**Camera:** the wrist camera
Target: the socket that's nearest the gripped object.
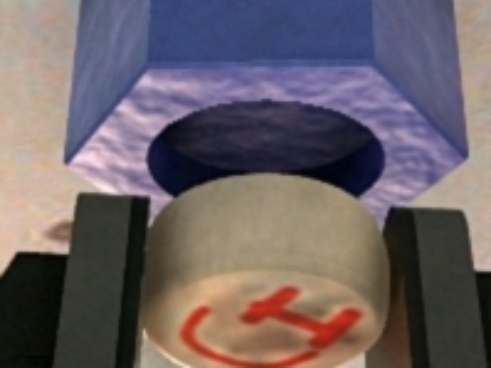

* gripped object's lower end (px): [264, 236]
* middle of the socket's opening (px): [266, 163]
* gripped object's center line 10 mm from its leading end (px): [265, 327]
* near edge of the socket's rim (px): [266, 99]
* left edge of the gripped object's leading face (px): [145, 238]
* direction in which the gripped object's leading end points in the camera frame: [-0.03, -0.75, 0.67]
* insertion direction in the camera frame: [-0.01, -0.81, 0.58]
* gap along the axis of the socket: 11 mm
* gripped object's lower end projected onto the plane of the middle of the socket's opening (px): [264, 142]

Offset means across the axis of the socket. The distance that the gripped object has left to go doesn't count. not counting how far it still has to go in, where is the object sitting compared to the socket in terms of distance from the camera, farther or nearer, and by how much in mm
nearer, 4 mm

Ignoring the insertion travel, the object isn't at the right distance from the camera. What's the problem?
It's too close to the camera.

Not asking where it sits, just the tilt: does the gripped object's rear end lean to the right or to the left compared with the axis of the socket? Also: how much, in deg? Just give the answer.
right, 1 deg

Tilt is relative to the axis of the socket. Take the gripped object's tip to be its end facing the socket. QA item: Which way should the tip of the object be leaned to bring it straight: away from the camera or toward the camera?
The tip should be leaned 6° toward the camera.
